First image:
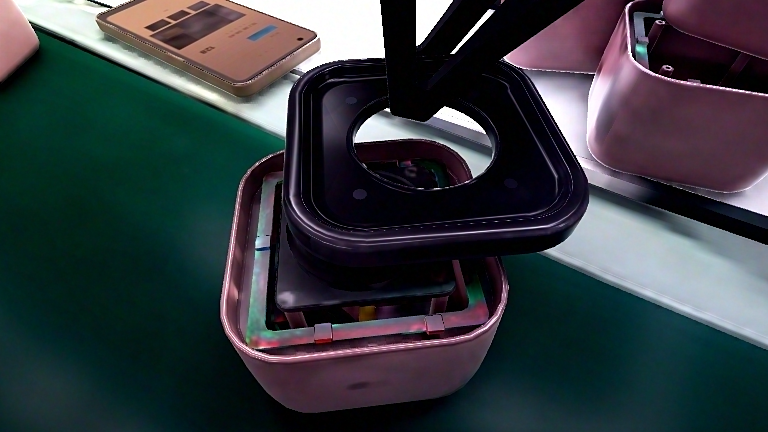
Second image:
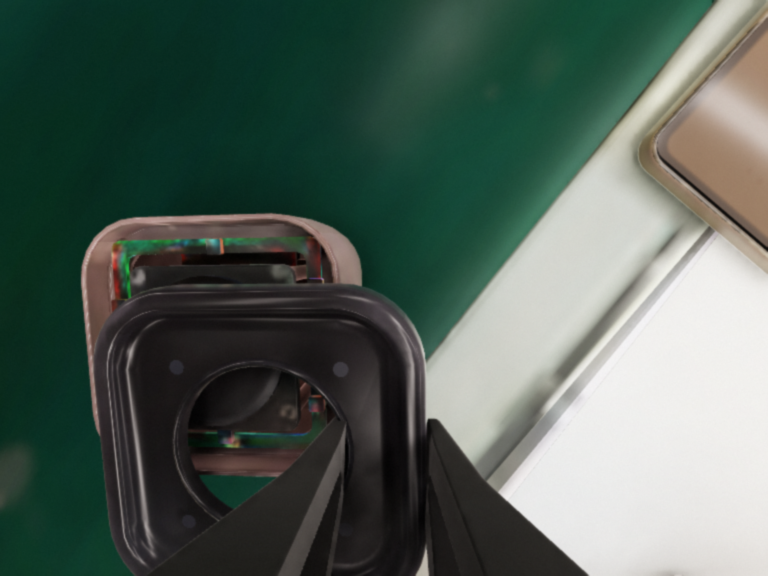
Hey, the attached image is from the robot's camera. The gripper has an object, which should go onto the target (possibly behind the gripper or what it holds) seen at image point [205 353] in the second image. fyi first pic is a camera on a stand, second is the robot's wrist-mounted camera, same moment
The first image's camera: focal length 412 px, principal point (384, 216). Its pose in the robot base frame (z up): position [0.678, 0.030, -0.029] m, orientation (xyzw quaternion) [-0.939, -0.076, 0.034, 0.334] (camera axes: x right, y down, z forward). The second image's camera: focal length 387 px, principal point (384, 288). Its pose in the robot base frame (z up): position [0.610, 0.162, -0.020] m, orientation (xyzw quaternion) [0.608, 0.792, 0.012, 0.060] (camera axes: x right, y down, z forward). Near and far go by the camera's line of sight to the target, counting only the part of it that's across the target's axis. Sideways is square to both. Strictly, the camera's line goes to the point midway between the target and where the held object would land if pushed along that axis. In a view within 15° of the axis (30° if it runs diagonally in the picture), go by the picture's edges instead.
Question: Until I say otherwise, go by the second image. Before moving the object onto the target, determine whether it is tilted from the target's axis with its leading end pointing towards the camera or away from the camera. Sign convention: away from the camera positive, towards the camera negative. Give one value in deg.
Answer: -1
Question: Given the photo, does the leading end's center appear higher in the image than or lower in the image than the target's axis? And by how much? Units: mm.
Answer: 31.3 mm lower
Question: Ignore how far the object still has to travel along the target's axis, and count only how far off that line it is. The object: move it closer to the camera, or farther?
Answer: Farther
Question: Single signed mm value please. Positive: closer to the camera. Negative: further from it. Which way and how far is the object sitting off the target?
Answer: 2.7
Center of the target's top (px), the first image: (360, 218)
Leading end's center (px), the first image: (422, 148)
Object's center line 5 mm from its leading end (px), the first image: (423, 137)
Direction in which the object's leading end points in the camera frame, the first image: [-0.01, 0.62, 0.78]
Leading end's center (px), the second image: (267, 440)
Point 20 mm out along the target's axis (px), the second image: (163, 373)
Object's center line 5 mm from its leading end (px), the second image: (260, 449)
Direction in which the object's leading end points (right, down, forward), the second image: [0.09, -0.11, 0.99]
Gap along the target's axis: 7.9 mm
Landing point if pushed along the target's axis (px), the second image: (277, 427)
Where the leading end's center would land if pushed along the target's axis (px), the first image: (421, 165)
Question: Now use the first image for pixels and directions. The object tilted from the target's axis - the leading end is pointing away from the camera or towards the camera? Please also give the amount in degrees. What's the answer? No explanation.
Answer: 1° away
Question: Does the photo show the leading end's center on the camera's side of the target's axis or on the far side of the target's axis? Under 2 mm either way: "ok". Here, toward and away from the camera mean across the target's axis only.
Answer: Far side
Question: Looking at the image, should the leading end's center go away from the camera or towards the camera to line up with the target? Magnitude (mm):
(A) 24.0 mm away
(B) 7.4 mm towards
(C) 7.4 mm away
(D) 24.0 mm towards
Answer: D
